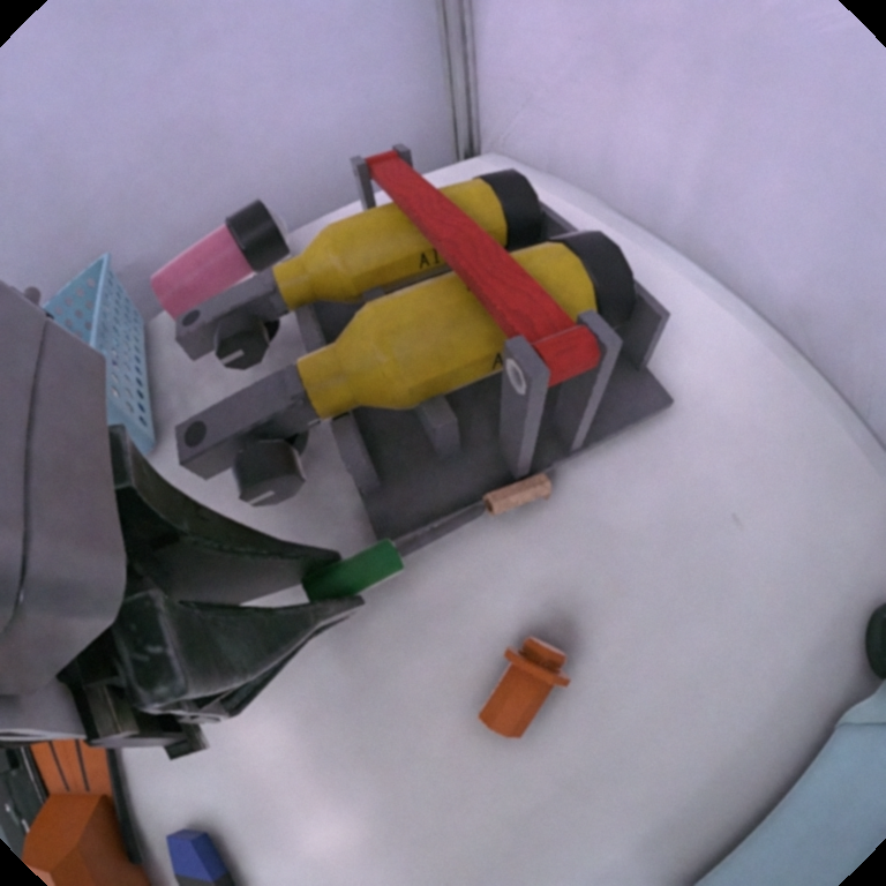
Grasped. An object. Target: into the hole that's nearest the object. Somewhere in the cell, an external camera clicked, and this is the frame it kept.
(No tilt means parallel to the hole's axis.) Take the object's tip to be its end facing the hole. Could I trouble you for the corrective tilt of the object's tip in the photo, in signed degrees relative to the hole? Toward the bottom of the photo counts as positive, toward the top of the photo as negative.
+8°

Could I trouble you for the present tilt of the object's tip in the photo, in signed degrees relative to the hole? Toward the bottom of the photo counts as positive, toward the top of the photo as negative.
-8°

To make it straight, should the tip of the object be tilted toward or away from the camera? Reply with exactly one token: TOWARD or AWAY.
TOWARD
